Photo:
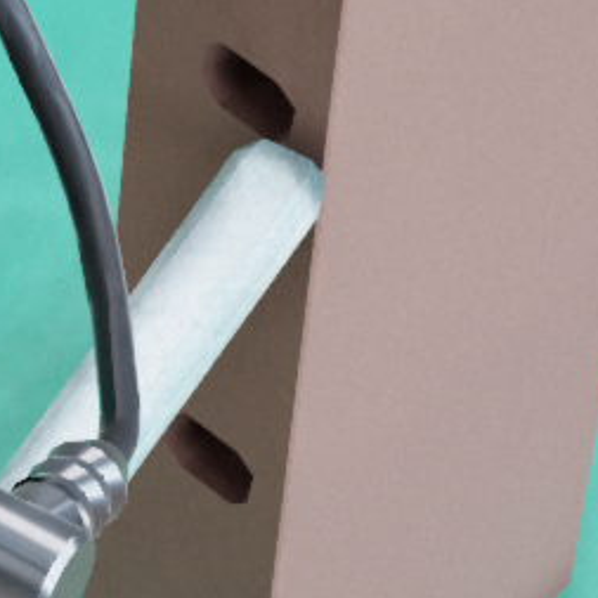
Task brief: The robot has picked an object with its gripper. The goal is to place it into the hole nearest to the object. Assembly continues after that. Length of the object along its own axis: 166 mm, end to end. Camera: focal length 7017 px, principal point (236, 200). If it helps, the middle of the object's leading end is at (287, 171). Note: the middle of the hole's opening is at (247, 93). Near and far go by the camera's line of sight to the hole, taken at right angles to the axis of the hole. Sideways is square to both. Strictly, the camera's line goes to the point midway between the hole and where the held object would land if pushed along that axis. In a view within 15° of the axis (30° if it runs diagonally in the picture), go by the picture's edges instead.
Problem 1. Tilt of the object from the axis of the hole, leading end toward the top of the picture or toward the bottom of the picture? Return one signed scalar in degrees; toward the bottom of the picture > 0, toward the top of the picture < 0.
-12
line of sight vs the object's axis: 56°
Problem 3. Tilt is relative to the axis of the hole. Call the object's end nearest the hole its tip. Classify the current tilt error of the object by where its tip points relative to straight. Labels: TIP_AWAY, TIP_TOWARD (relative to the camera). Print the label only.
TIP_AWAY
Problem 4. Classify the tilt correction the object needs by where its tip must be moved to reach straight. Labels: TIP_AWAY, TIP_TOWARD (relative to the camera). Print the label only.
TIP_TOWARD
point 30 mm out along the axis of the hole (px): (36, 265)
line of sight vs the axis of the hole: 59°
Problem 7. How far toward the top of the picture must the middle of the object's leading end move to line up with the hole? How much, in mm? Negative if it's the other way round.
8.2
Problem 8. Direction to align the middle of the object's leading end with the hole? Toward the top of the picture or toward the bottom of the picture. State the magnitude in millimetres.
up, 8.2 mm
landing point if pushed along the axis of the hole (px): (297, 163)
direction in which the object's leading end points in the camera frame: [0.49, -0.68, 0.55]
